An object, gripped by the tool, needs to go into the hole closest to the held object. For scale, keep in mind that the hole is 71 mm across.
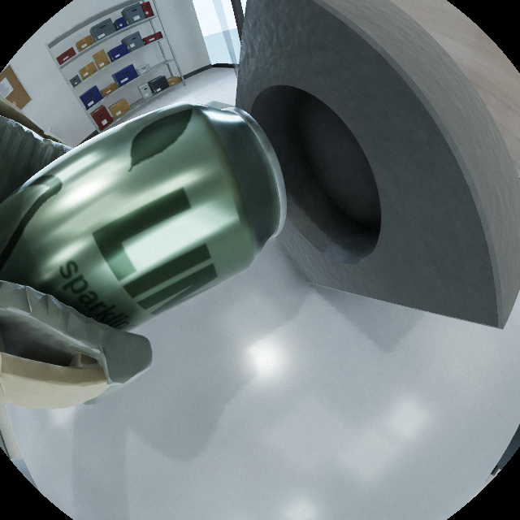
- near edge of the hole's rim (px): (368, 162)
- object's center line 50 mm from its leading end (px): (121, 229)
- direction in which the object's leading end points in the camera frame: [0.85, -0.44, 0.29]
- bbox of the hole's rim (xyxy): [250, 84, 380, 264]
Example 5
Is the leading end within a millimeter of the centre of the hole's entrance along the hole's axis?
no
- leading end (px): (245, 174)
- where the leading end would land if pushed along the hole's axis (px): (276, 158)
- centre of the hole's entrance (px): (301, 181)
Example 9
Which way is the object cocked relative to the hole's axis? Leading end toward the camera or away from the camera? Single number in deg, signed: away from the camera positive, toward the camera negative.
8
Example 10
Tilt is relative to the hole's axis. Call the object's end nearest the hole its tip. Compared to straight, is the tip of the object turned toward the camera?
No
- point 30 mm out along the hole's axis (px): (229, 221)
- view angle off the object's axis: 68°
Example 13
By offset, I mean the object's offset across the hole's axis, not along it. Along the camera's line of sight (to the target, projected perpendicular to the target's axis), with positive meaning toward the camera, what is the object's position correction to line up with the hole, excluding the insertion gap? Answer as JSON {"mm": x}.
{"mm": 10.1}
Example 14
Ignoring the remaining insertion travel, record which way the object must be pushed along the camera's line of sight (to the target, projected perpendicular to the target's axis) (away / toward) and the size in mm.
Toward, 10.1 mm
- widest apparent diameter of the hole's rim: 198 px
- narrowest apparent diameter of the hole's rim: 99 px
